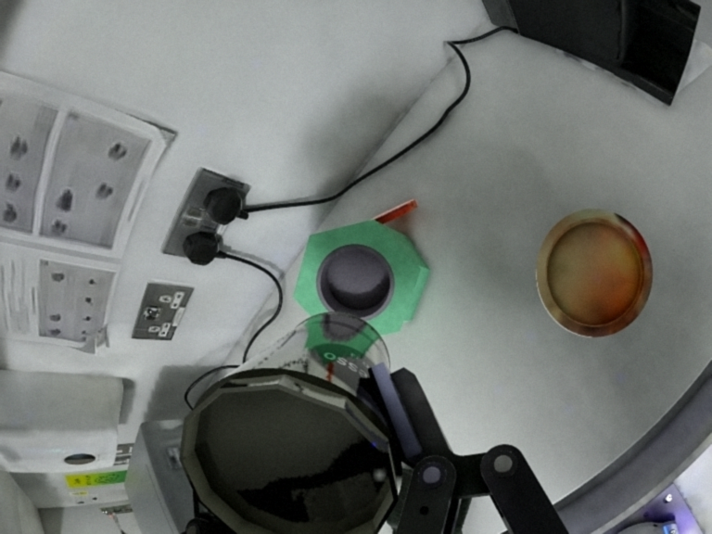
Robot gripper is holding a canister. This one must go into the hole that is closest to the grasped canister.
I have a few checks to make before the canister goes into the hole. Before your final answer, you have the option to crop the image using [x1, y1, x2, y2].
[130, 144, 520, 534]
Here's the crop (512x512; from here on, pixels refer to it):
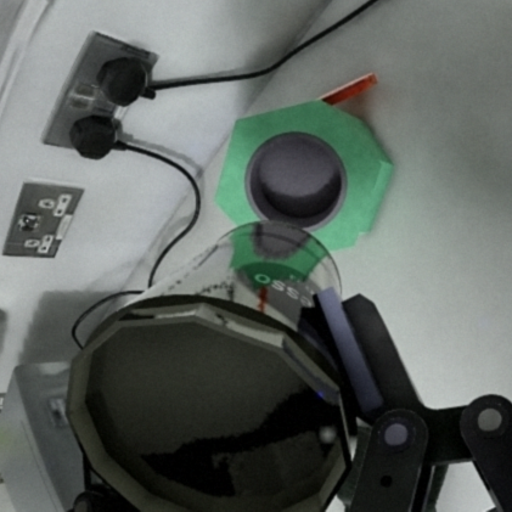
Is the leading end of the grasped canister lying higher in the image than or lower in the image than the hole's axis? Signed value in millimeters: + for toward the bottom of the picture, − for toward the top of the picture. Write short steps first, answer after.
Leading end at (269, 290), hole at (295, 184)
Gap along the axis ≈ 145.5 mm
Pushed straight in, it lands at (300, 223)
Its miss has a component of 39.2 px toward the bottom of the picture
Scale that way ≈ 1.15 px/mm
Offset = 39.2 / 1.15 = 34.1 mm
Final answer: +34.1
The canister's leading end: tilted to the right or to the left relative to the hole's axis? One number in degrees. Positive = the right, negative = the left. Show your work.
Leading end at (269, 290)
50 mm back along its center line: (253, 325)
If it were straight, that would be at (247, 337)
The difference has a component of 6.2 px to the right
At about 2.41 px/mm, that's 6.2 / 2.41 = 2.6 mm
Its rear end leans asin(2.6 / 50) = 3° that way, so its leading end points to the left
Final answer: -3
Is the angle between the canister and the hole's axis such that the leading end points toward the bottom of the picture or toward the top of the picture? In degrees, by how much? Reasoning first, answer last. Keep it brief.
Leading end at (269, 290)
50 mm back along its center line: (253, 325)
If it were straight, that would be at (247, 337)
The difference has a component of 11.6 px toward the top of the picture
At about 2.1 px/mm, that's 11.6 / 2.1 = 5.5 mm
Its rear end leans asin(5.5 / 50) = 6° that way, so its leading end points toward the bottom of the picture
Final answer: 6° down
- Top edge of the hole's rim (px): (295, 137)
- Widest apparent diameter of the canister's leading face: 142 px
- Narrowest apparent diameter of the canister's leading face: 132 px
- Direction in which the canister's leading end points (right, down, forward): [0.06, 0.01, 1.00]
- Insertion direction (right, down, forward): [0.12, -0.10, 0.99]
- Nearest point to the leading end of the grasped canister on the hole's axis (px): (260, 227)
